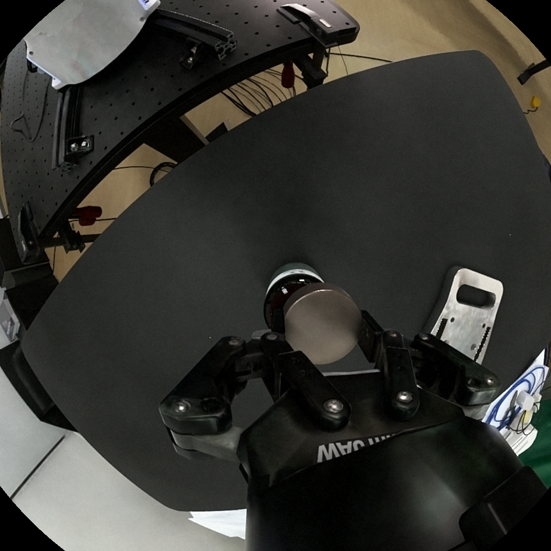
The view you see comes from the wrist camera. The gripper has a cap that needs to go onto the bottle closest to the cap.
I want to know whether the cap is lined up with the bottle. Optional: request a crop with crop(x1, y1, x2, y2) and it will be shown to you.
crop(260, 260, 400, 400)
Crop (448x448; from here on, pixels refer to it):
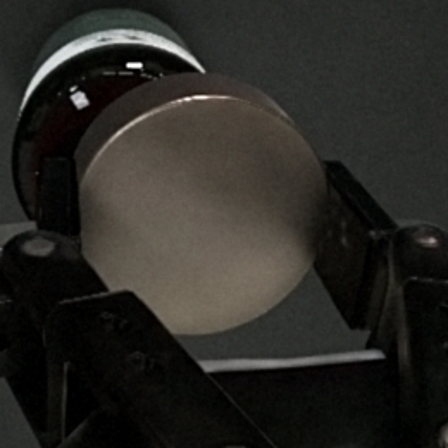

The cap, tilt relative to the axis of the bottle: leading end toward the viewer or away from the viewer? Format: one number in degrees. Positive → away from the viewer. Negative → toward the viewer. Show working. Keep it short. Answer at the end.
If it were straight, the cap would be seen about 23° from end-on
It's seen about 26° from end-on
Its rear end leans 26 - 23 = 3° away from the viewer, so its leading end points toward the viewer
Final answer: -3

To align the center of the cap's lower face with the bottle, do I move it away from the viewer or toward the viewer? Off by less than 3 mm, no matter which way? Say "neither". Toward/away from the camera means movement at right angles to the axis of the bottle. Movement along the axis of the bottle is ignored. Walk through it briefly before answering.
Leading end at (188, 189), bottle at (133, 204)
Gap along the axis ≈ 11.1 mm
Pushed straight on, it lands at (182, 172)
Its miss has a component of 18.3 px toward the viewer
Scale that way ≈ 3.87 px/mm
Offset = 18.3 / 3.87 = 4.7 mm
Final answer: away

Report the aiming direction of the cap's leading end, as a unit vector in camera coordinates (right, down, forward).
[0.00, -0.23, 0.97]

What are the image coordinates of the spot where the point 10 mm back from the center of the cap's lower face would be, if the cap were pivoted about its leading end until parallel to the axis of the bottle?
(195, 207)
